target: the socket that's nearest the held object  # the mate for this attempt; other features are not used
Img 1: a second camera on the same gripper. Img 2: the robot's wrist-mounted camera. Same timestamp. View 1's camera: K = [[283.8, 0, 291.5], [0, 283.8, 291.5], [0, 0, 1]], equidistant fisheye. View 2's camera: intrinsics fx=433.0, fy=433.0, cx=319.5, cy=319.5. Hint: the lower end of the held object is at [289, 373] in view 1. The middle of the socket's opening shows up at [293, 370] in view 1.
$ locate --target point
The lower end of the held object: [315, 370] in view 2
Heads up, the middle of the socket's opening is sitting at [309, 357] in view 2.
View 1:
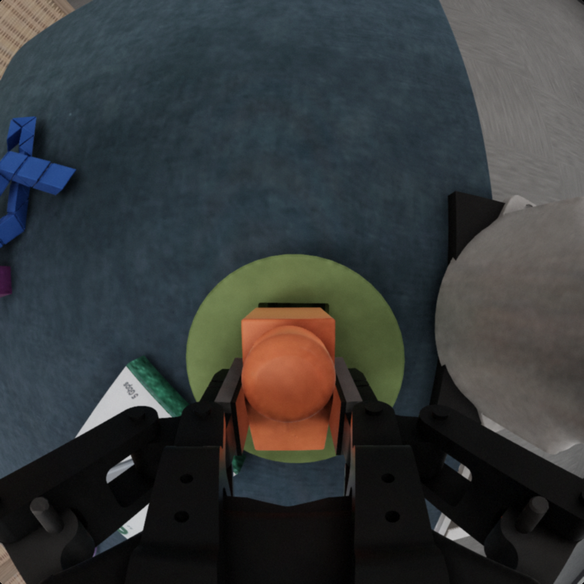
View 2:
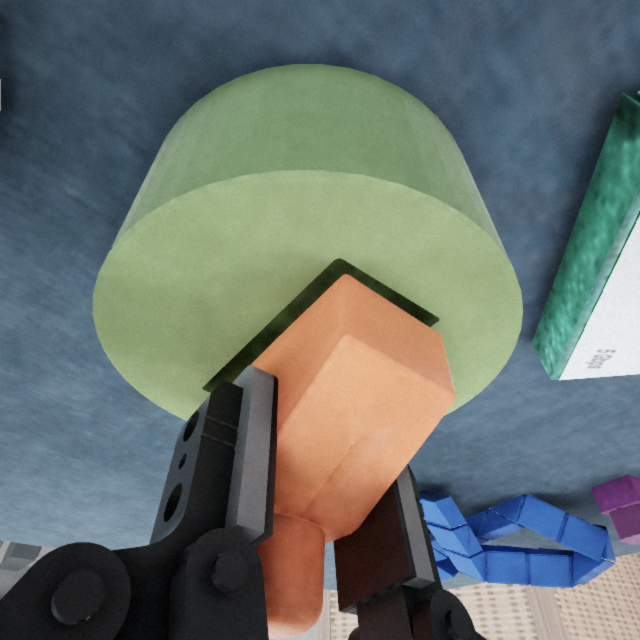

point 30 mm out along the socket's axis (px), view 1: [288, 393]
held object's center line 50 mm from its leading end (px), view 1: [287, 425]
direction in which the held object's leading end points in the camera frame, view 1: [0.00, -0.05, 1.00]
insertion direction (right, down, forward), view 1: [0.06, -0.03, 1.00]
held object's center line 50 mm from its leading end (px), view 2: [305, 579]
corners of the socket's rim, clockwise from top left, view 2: [200, 389], [337, 255], [441, 319], [291, 421]
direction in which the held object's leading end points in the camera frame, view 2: [0.03, -0.72, 0.70]
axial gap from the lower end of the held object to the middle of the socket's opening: 4 mm
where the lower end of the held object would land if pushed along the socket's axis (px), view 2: [315, 358]
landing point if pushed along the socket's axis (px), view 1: [289, 371]
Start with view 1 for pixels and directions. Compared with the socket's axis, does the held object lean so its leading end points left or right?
left
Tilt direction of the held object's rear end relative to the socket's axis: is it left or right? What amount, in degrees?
right, 3.4°
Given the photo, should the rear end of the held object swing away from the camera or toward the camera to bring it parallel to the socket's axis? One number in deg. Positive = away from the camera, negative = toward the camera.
-0.4
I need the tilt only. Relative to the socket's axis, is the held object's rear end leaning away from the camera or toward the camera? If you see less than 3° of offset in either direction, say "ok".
ok
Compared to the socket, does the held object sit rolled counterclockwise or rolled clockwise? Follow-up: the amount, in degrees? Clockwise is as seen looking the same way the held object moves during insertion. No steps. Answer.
counterclockwise, 0.6°
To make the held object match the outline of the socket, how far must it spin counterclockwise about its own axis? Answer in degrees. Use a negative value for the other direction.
-0.6
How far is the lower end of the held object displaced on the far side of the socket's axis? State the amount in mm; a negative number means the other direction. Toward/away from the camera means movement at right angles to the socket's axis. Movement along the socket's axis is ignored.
1
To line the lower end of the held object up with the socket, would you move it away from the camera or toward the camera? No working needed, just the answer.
toward
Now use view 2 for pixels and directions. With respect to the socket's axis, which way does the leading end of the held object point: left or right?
right
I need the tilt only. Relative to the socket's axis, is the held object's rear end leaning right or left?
left
